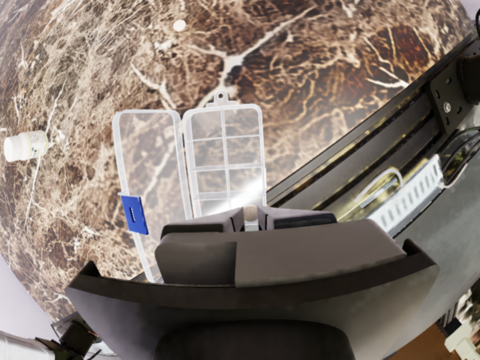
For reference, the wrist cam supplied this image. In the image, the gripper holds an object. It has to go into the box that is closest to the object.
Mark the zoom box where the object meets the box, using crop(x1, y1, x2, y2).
crop(190, 150, 290, 250)
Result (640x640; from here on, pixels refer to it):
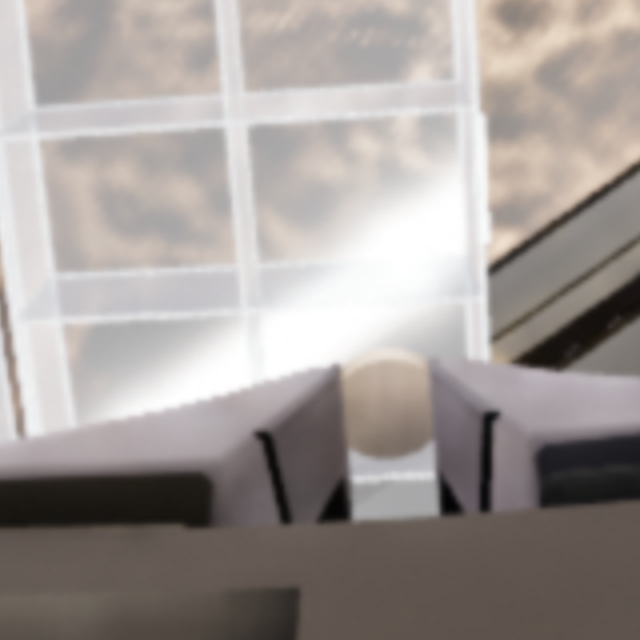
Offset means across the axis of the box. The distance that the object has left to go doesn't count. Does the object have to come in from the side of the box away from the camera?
Yes
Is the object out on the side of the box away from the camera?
Yes
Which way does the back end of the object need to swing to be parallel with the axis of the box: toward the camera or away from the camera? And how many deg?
toward, 8 degrees
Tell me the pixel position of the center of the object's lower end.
[386, 392]
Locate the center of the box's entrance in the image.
[357, 211]
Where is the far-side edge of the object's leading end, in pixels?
[386, 440]
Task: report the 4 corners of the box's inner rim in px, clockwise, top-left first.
[230, 126], [471, 110], [479, 294], [247, 308]
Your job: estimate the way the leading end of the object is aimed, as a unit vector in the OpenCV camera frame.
[-0.01, -0.39, 0.92]
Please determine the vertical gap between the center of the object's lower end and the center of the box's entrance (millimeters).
34.0 mm
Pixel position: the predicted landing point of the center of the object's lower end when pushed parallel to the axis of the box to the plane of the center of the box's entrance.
[382, 288]
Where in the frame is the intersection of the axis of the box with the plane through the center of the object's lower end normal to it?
[356, 300]
